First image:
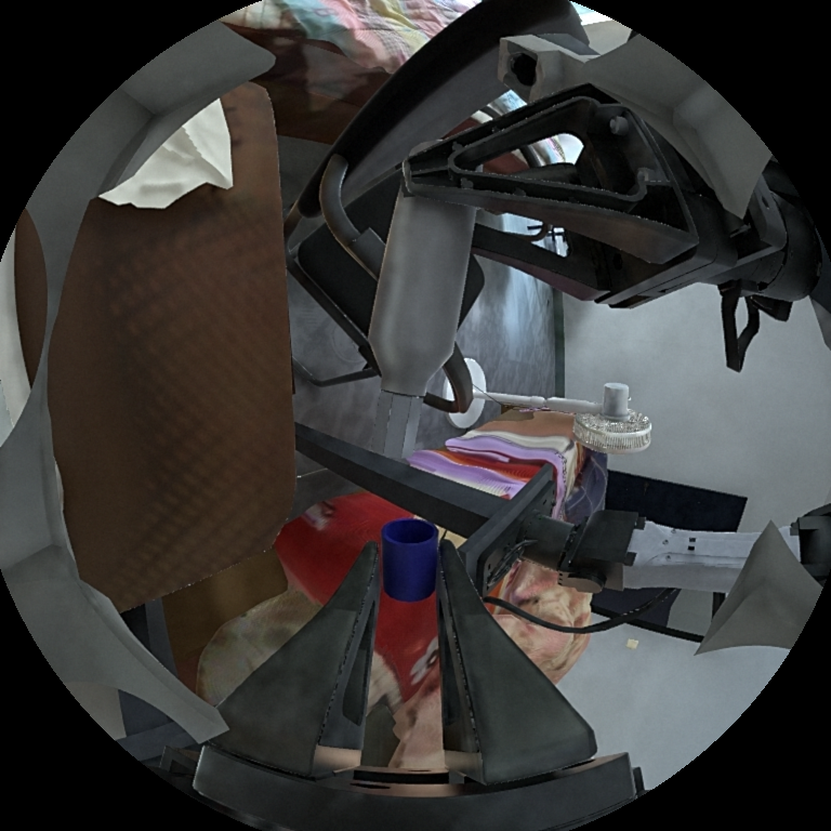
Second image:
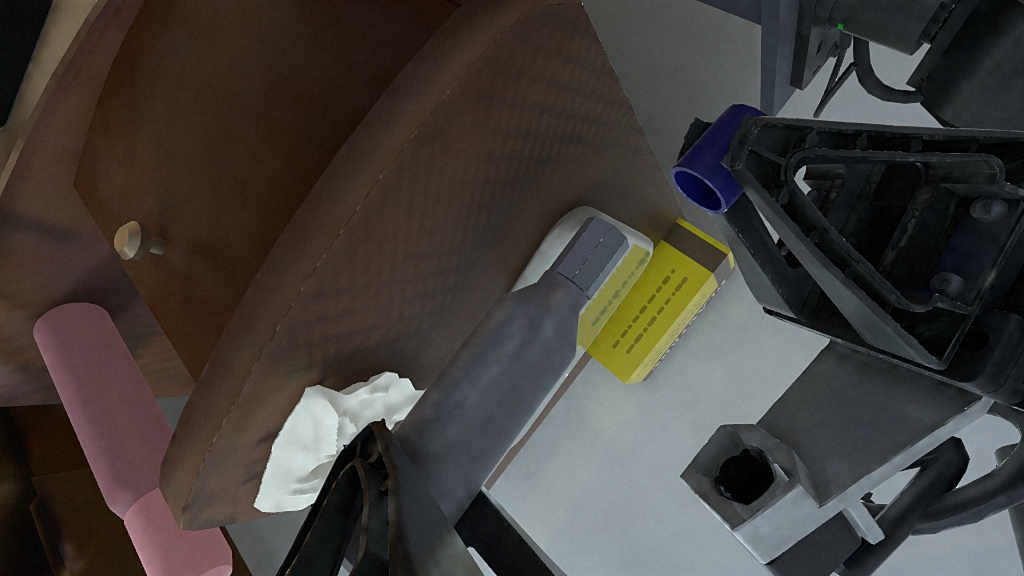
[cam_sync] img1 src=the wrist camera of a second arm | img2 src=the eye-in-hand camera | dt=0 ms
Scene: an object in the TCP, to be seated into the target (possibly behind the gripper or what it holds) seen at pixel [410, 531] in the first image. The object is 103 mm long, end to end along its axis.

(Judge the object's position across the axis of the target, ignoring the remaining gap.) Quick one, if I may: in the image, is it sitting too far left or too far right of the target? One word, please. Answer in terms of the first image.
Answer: left

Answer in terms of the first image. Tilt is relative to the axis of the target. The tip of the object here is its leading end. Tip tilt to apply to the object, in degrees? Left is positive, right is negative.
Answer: -8.9°

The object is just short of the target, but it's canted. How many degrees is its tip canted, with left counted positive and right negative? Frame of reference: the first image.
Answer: +8.9°

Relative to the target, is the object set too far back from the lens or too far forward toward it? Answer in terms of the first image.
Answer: Too far back from the lens, 8.4 mm.

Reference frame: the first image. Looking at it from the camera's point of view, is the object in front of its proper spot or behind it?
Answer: behind

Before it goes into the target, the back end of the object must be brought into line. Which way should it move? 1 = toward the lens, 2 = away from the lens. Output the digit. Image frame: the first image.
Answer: 2

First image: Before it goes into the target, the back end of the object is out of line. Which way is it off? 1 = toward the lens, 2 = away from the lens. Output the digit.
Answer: 1
